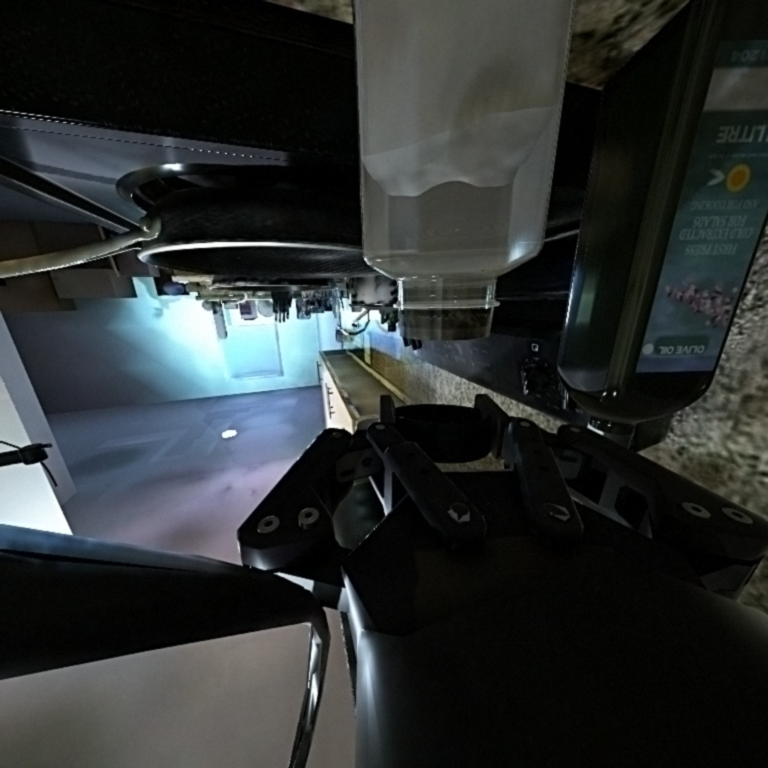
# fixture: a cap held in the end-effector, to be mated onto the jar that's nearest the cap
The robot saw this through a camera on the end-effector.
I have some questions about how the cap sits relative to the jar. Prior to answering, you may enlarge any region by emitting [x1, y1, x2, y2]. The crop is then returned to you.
[360, 280, 580, 500]
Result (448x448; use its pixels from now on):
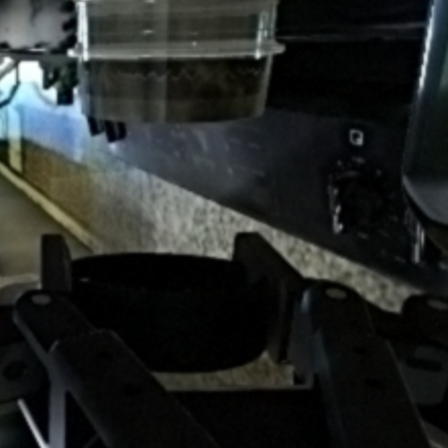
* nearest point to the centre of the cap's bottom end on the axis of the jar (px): (163, 248)
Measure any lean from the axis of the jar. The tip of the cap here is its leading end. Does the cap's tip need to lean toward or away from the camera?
It needs to lean toward the camera.
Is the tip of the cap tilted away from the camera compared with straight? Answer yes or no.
yes
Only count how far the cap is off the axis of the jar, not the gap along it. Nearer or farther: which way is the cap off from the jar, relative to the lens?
Nearer
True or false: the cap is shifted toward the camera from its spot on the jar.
True
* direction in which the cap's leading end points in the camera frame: [0.00, -1.00, -0.09]
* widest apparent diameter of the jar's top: 181 px
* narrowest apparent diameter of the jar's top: 22 px
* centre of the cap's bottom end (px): (160, 268)
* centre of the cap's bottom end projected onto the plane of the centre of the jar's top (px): (166, 118)
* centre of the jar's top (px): (169, 111)
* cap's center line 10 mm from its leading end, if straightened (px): (159, 301)
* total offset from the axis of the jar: 15.2 mm
